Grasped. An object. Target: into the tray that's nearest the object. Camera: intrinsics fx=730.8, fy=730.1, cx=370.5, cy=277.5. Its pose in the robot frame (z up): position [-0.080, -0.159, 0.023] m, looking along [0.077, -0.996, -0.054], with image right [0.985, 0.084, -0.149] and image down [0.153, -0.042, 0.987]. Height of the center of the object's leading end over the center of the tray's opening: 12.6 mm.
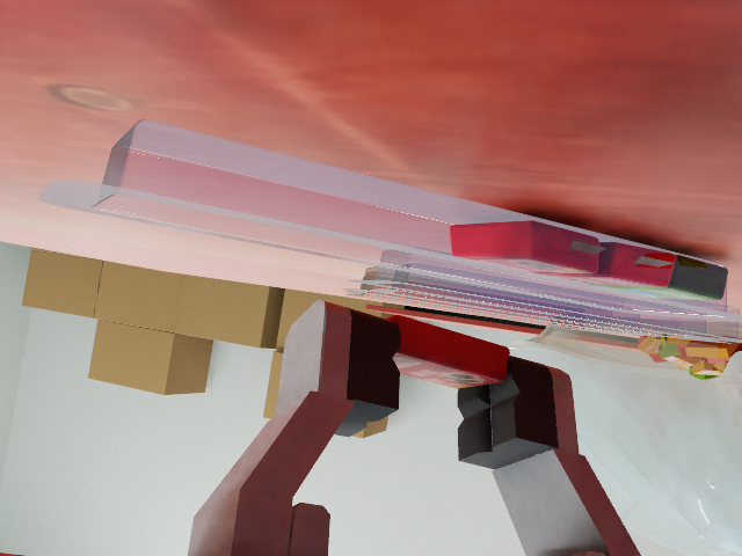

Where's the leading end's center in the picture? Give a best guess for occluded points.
x=432, y=336
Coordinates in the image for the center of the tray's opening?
x=448, y=269
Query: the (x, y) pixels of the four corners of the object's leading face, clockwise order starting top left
x=353, y=326, x=396, y=311, x=513, y=346, x=462, y=357
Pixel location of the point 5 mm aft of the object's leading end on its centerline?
x=428, y=362
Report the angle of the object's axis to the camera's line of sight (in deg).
76 deg
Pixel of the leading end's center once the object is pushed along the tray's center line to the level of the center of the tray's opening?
x=441, y=271
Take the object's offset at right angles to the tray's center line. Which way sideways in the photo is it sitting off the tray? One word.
left
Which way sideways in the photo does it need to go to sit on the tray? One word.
right
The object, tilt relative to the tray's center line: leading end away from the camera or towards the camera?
Away
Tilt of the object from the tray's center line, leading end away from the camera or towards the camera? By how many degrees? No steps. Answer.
Away, 15 deg
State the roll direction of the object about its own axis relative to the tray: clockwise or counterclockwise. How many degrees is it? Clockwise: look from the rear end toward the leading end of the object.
Counterclockwise, 2 deg
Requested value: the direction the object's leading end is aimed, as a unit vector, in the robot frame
[0.03, -0.26, -0.97]
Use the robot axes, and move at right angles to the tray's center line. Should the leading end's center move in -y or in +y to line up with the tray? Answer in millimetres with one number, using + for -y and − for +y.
-5.1
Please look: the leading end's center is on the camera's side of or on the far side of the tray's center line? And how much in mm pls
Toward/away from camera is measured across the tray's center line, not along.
Unclear from this view: probably between 3.0 mm to the camera's side and 9.0 mm to the far side. I'd look again from closer, or from another side.
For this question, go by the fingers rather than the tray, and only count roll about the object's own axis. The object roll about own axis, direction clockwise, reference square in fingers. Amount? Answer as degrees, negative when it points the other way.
0
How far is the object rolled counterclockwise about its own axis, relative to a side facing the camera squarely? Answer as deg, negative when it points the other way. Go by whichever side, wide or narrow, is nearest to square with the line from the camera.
-30
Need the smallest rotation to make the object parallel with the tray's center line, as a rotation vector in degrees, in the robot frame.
[15, 2, 0]
